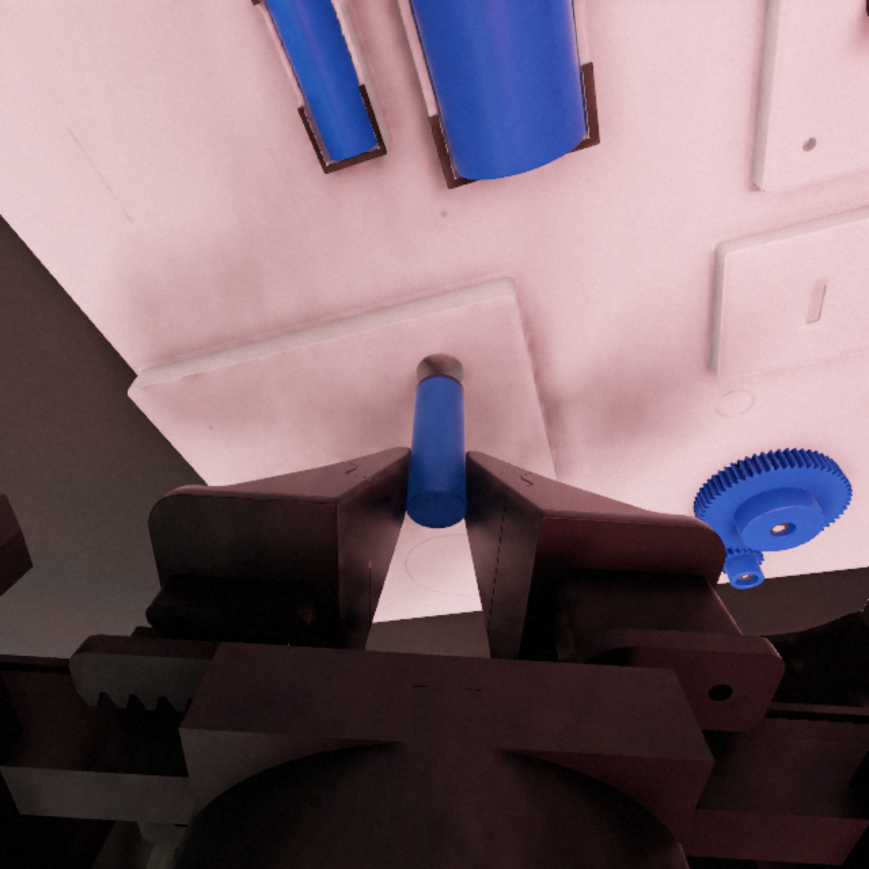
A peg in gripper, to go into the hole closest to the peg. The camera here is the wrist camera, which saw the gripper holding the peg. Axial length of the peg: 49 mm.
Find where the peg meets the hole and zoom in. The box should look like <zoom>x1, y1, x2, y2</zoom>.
<zoom>320, 290, 630, 600</zoom>
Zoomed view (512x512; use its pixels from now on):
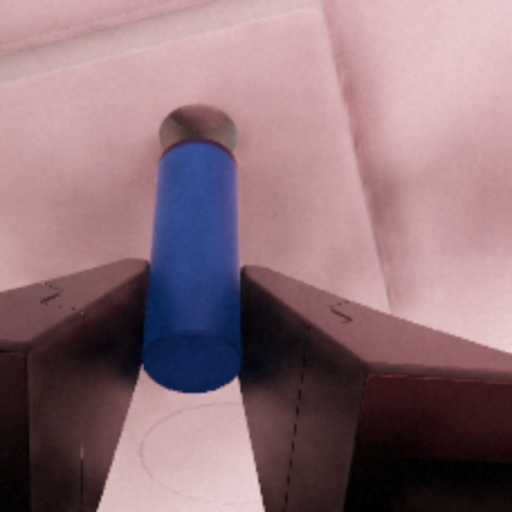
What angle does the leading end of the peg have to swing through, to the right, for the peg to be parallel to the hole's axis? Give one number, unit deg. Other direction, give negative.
1
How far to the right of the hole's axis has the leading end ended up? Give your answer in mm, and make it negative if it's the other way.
0.2
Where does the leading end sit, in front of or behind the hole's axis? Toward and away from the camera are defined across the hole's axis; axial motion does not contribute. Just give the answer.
In front
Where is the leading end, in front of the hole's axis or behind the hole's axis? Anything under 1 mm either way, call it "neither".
In front
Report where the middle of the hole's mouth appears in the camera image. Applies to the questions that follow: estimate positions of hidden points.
(198, 137)
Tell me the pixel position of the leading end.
(197, 168)
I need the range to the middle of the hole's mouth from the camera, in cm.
19.4 cm
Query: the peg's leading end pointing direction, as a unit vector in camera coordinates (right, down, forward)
[0.02, -0.69, 0.73]
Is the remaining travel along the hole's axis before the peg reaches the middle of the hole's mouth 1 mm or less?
No
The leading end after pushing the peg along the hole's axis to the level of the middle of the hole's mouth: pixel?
(200, 119)
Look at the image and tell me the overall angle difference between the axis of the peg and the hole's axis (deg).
1
